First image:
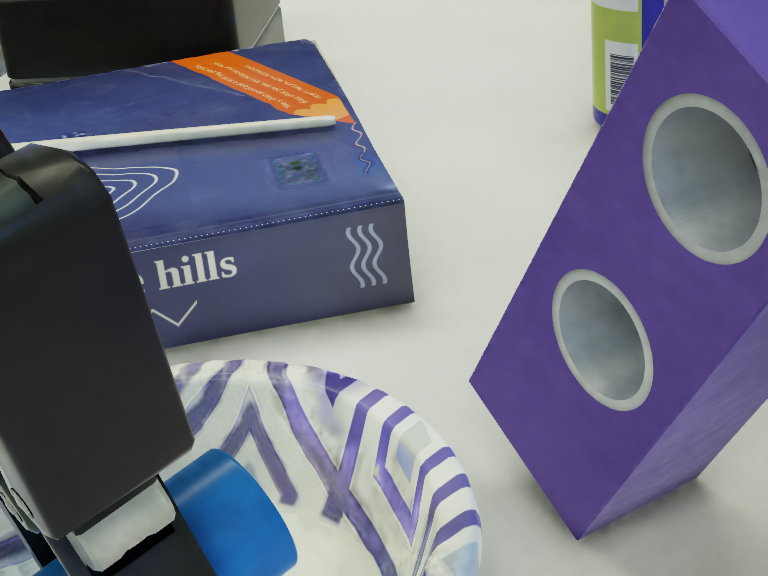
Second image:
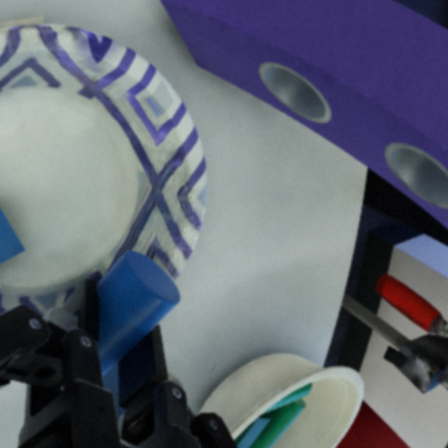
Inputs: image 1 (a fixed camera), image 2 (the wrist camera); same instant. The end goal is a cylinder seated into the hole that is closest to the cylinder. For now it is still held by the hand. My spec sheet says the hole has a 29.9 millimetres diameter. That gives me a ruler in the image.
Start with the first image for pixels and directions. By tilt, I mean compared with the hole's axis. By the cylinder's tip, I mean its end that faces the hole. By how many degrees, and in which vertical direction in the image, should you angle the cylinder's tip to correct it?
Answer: 13° down

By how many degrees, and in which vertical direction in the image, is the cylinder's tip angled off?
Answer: 13° up

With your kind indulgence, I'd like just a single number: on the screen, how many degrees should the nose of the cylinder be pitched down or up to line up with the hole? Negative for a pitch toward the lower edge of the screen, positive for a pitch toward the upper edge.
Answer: -13°

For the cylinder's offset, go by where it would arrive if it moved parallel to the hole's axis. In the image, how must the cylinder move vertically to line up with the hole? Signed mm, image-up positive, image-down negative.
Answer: +2.0 mm

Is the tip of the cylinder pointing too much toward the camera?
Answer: Yes

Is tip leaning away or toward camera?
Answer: toward
